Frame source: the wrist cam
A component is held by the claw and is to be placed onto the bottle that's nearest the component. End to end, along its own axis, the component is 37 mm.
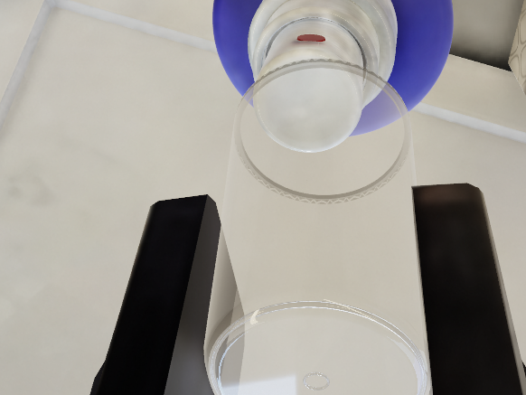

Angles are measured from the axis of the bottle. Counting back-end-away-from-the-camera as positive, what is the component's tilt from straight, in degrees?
16 degrees
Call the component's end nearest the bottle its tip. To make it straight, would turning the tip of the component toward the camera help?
No
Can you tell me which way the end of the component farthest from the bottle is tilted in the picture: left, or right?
Right
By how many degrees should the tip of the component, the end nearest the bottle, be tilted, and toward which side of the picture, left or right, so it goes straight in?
8° to the right
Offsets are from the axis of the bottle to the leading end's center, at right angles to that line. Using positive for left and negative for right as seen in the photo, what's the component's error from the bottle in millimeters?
-3.1 mm
